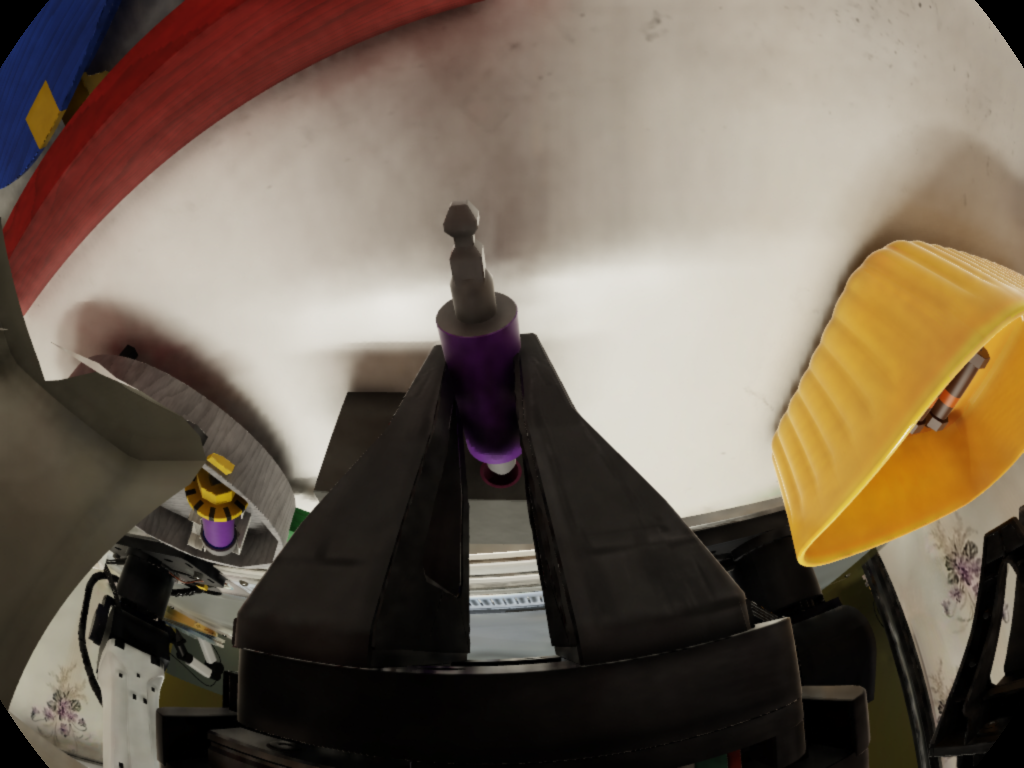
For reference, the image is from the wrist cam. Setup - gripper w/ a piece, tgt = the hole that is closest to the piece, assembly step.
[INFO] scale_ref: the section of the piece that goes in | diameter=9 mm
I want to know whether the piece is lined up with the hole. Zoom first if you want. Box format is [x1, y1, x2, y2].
[400, 380, 550, 530]
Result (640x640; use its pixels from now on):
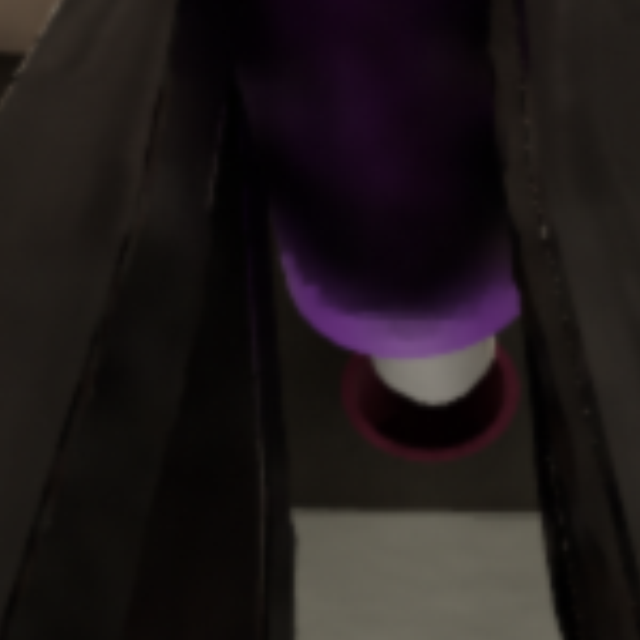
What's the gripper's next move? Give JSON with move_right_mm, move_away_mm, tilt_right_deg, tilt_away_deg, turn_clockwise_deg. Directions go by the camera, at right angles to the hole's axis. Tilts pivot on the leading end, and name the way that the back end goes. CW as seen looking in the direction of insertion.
{"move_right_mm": -0.5, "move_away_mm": 2.7, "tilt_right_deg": 6, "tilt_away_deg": 1, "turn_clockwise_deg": 0}
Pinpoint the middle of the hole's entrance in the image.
(430, 387)
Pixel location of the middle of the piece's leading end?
(437, 370)
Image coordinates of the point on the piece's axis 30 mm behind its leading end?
(388, 90)
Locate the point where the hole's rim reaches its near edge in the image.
(429, 450)
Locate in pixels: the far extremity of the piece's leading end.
(437, 329)
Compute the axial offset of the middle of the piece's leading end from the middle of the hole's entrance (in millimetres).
6.0 mm
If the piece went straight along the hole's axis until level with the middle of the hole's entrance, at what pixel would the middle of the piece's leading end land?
(436, 416)
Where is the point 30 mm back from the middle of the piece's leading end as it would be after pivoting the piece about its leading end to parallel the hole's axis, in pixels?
(444, 82)
